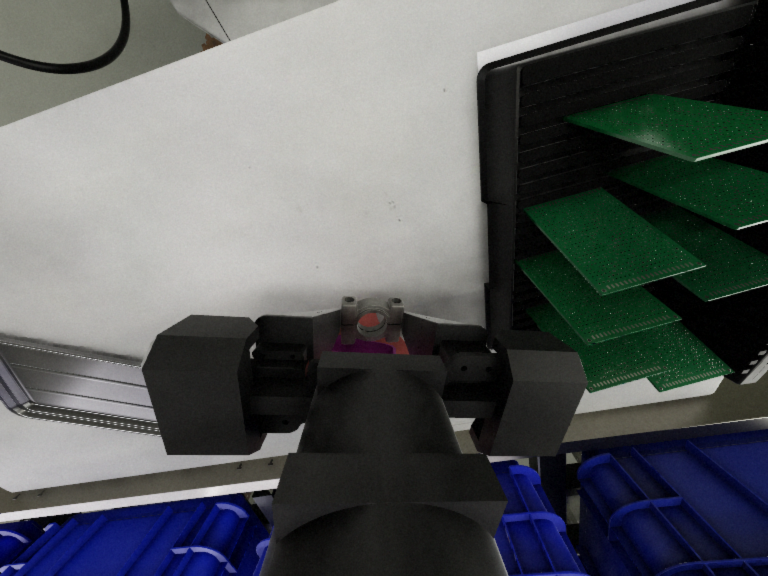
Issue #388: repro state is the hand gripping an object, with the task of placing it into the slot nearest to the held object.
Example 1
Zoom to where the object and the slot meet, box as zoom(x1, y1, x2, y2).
zoom(280, 250, 410, 380)
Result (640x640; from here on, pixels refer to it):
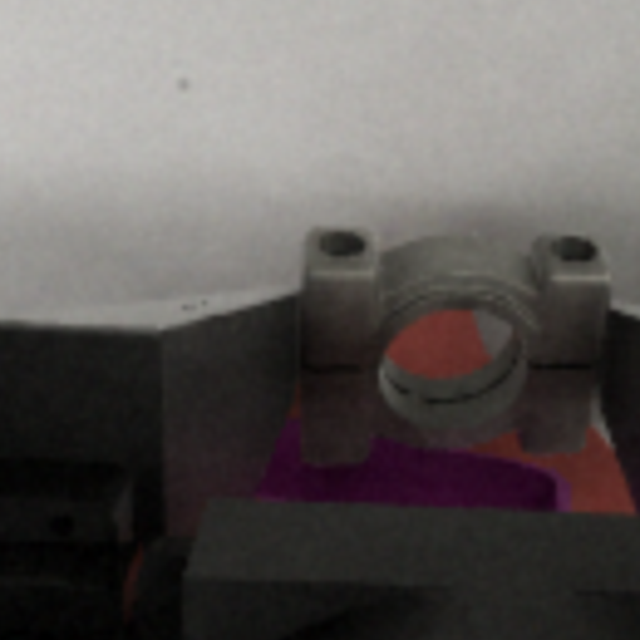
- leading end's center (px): (440, 440)
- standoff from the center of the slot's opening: 5.3 mm
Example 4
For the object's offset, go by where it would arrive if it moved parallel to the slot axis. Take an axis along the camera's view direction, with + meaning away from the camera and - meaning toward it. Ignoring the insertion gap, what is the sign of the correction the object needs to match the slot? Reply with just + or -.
-
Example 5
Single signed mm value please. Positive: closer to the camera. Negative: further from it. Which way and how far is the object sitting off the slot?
-6.0
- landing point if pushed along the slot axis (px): (433, 463)
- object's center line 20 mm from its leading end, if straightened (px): (468, 349)
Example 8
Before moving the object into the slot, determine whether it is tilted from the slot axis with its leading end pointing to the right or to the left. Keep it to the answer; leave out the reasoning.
right
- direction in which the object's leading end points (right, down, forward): [-0.10, 0.88, 0.46]
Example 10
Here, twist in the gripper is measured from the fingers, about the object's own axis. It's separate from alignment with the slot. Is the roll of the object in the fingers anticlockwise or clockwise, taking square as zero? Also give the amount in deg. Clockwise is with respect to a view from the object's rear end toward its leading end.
7 degrees anticlockwise
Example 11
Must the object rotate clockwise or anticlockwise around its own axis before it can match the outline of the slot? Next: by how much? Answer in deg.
8 degrees clockwise
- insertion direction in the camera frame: [-0.26, 0.85, 0.46]
